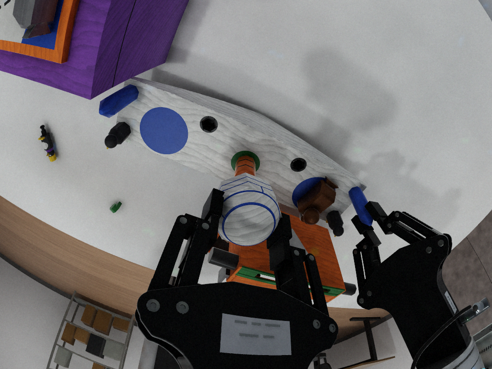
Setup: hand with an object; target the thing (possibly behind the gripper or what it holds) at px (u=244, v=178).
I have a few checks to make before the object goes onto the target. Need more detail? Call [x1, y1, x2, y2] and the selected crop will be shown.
[180, 140, 330, 290]
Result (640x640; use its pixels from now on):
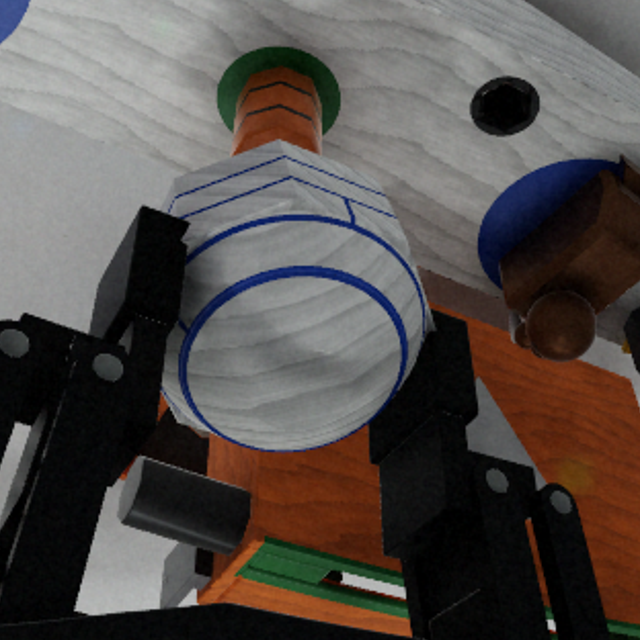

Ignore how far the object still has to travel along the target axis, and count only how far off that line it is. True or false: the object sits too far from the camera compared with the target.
False

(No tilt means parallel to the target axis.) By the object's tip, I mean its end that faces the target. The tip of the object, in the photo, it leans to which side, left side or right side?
left

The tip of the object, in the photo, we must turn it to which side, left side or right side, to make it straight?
right

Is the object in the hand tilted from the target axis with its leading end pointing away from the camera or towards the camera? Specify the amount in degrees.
12.1 degrees away

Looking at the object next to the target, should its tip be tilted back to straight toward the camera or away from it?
Its tip should be tilted back toward the camera.

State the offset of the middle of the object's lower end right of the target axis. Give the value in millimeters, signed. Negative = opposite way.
0

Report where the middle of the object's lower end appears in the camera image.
(271, 265)

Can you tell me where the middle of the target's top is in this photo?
(275, 163)

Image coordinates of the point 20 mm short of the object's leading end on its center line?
(288, 341)

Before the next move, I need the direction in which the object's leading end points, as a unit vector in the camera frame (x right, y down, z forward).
[-0.12, -0.44, 0.89]

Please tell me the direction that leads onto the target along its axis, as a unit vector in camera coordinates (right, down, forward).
[0.03, -0.61, 0.79]

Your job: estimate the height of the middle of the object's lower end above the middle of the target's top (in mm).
30

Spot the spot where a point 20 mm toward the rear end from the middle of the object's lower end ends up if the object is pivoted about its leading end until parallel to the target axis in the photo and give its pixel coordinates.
(265, 364)

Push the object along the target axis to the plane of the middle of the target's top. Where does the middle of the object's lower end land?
(278, 149)
